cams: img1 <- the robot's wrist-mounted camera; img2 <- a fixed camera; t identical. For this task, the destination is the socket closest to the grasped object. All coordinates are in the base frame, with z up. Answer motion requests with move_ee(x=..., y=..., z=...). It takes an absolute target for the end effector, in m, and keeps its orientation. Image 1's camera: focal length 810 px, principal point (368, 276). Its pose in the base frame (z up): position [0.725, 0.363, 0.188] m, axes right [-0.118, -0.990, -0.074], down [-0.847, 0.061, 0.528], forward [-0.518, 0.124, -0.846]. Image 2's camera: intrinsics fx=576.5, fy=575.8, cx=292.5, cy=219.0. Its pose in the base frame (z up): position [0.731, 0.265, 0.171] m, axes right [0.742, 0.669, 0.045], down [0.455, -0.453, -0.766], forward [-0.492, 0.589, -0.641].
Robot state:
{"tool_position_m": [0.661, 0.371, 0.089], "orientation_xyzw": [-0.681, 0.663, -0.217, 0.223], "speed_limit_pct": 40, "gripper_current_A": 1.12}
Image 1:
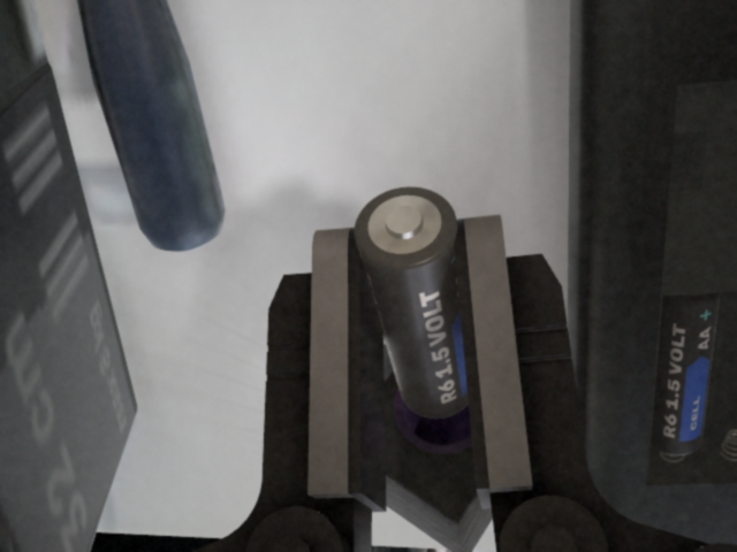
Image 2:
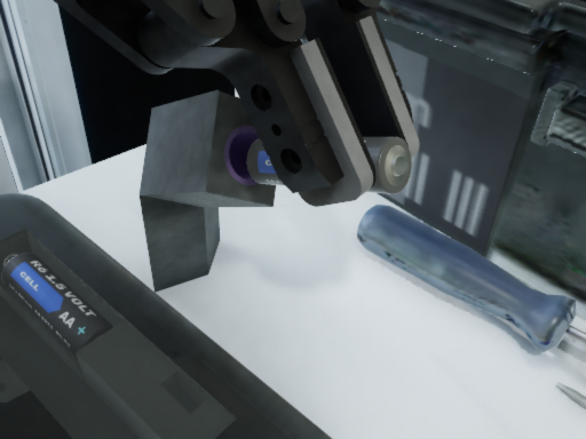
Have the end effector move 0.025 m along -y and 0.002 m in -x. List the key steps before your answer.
Now at [0.661, 0.371, 0.089]
Move by [-0.002, -0.025, 0.000]
x: 0.661 - 0.002 = 0.659
y: 0.371 - 0.025 = 0.346
z: 0.089 + 0.000 = 0.089
Answer: move_ee(x=0.659, y=0.346, z=0.089)

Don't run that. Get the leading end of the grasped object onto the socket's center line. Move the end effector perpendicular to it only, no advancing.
move_ee(x=0.660, y=0.370, z=0.091)
